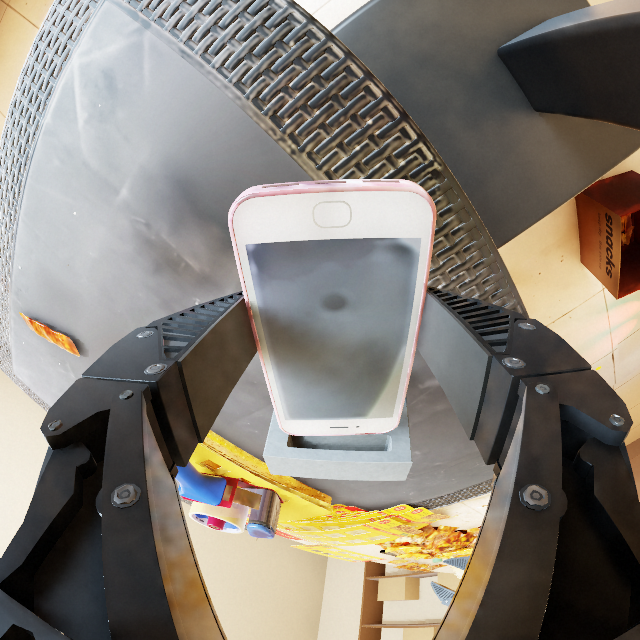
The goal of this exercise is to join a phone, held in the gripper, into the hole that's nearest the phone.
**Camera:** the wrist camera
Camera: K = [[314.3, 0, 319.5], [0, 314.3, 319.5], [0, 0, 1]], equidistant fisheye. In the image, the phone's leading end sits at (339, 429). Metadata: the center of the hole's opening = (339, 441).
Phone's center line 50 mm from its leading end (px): (337, 375)
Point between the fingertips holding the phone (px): (336, 313)
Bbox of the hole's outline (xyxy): [286, 430, 392, 451]
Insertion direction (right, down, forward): [0.06, 0.79, 0.61]
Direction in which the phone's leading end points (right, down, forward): [0.06, 0.78, 0.63]
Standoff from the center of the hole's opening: 27.4 mm
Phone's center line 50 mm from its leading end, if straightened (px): (337, 373)
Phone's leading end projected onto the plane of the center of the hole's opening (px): (339, 450)

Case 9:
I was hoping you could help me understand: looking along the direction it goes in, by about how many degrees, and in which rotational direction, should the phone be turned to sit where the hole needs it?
4.5° clockwise

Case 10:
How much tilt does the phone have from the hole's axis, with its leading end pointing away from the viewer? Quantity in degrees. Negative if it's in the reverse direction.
1.5

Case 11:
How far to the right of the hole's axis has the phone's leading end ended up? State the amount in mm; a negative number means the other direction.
0.1

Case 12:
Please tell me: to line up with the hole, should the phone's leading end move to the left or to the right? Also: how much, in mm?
Left, 0.1 mm

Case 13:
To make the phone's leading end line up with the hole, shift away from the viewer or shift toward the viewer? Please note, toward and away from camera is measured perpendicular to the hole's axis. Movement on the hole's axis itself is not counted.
Away

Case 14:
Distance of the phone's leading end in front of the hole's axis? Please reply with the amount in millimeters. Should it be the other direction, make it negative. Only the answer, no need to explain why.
6.9
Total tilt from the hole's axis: 1.5°
